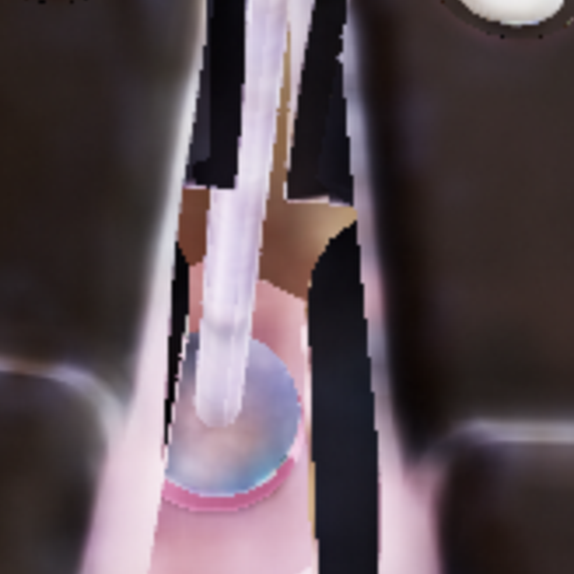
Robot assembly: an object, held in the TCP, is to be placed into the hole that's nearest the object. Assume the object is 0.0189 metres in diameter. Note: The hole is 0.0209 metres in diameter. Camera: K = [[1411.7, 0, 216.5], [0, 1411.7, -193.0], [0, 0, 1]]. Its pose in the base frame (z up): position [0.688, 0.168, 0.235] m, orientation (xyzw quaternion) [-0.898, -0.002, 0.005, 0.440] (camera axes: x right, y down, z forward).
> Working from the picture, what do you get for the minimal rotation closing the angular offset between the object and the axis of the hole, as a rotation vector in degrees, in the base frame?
[-5, -3, 0]

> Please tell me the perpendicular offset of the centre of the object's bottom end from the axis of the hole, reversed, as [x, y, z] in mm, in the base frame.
[-0.3, 0.1, 0.0]

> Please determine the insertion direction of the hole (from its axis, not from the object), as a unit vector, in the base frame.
[0.00, 0.00, -1.00]

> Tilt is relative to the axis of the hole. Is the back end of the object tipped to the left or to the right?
right

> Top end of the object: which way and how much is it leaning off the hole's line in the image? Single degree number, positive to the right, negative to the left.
2.8°

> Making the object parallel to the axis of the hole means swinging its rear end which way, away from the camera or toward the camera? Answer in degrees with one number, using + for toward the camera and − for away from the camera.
-5.2

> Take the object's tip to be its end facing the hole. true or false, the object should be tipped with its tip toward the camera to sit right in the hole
true

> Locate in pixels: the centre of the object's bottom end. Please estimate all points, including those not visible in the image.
(216, 413)

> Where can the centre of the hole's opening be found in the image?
(214, 421)

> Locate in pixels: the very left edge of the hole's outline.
(124, 423)

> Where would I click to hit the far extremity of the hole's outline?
(213, 339)

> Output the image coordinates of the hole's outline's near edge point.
(215, 512)

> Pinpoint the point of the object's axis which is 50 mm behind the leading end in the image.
(240, 171)

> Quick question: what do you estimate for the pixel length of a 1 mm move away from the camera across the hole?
8.2

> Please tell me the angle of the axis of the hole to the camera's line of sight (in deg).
28.7°

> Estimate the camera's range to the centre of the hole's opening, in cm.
17.9 cm

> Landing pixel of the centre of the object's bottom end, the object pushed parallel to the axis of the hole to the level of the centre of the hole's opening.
(216, 422)

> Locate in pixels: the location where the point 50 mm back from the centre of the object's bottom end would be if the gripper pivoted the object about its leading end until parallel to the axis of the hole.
(213, 130)

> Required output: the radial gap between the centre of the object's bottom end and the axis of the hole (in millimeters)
0 mm
